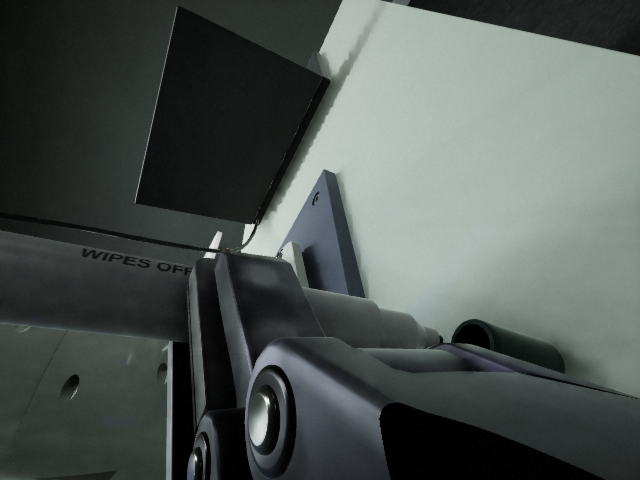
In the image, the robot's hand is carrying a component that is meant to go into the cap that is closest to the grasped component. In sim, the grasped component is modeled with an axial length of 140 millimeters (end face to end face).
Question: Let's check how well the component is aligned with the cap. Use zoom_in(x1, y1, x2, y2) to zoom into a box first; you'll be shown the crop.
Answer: zoom_in(340, 270, 500, 430)
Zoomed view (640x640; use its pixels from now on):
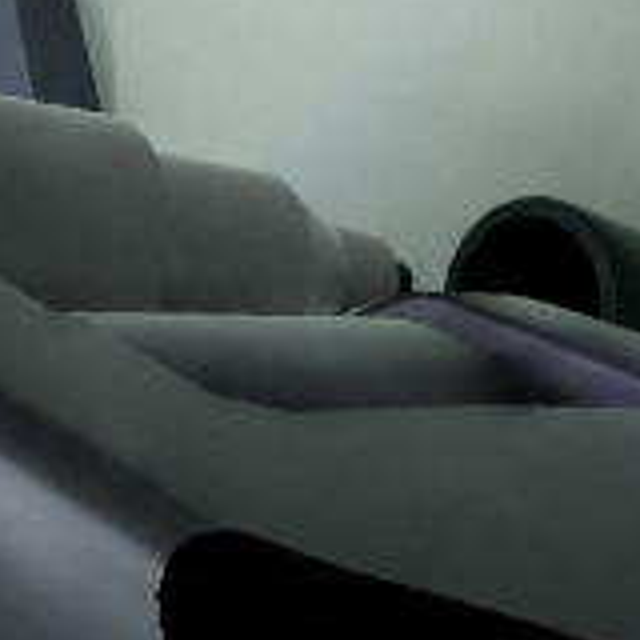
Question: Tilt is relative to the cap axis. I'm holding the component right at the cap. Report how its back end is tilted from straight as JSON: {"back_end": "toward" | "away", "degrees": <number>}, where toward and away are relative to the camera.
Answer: {"back_end": "toward", "degrees": 3.3}
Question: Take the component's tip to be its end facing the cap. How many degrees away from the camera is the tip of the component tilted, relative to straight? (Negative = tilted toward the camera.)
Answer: 3.3°
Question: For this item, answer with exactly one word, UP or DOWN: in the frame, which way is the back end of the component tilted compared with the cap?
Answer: DOWN
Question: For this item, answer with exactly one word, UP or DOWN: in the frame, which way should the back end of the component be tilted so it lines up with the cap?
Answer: UP
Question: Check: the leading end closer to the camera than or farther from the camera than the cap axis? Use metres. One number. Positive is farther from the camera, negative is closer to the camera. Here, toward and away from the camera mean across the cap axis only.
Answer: 0.0060
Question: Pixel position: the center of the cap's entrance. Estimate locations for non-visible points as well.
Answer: (524, 304)
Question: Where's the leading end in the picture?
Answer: (404, 282)
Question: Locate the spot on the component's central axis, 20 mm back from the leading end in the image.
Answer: (208, 253)
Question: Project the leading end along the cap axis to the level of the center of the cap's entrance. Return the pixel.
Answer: (465, 299)
